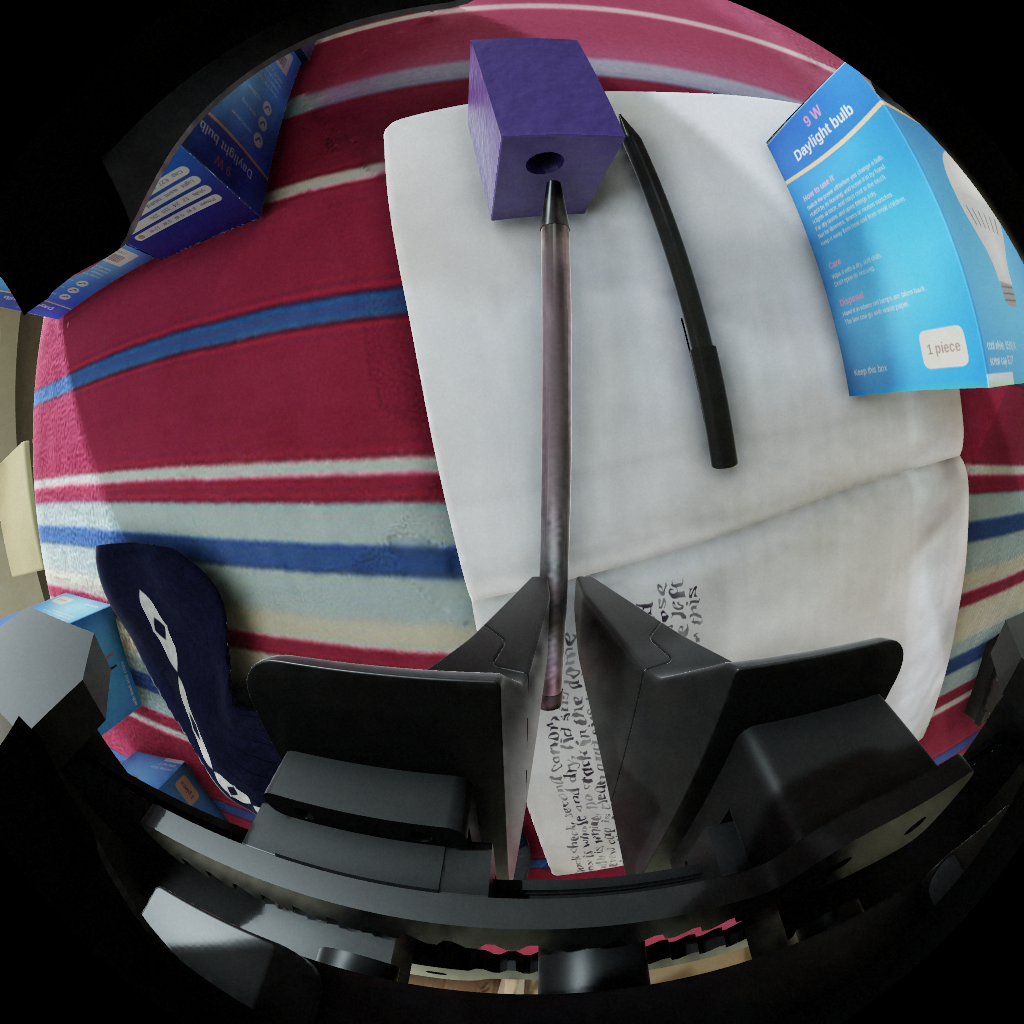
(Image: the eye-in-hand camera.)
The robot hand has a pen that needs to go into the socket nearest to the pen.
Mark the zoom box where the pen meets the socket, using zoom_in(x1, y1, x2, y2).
zoom_in(470, 140, 620, 290)
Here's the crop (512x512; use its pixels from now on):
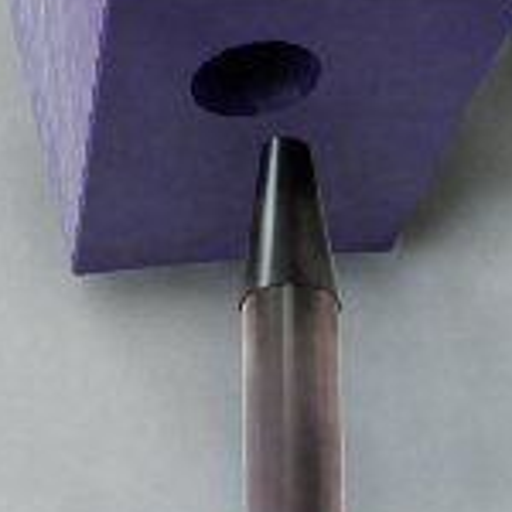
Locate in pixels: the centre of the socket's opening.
[256, 80]
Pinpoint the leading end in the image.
[285, 141]
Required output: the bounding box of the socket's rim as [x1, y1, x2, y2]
[189, 41, 322, 117]
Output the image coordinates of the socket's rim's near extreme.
[243, 43]
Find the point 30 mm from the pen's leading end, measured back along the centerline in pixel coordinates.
[293, 450]
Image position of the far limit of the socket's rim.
[267, 114]
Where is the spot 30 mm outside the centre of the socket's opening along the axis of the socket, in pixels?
[346, 386]
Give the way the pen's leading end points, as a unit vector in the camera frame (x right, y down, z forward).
[0.01, -0.99, -0.16]
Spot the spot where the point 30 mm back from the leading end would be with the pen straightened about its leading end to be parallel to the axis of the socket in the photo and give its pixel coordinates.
[372, 446]
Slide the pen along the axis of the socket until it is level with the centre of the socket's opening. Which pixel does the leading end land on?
[276, 114]
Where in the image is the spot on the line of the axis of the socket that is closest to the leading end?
[264, 107]
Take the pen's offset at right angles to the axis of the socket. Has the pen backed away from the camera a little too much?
Yes
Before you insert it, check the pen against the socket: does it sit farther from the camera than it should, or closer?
Farther
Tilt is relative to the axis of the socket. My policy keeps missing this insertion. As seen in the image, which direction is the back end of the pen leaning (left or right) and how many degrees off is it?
Left, 11 degrees
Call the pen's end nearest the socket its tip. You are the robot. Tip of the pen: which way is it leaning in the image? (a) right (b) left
a
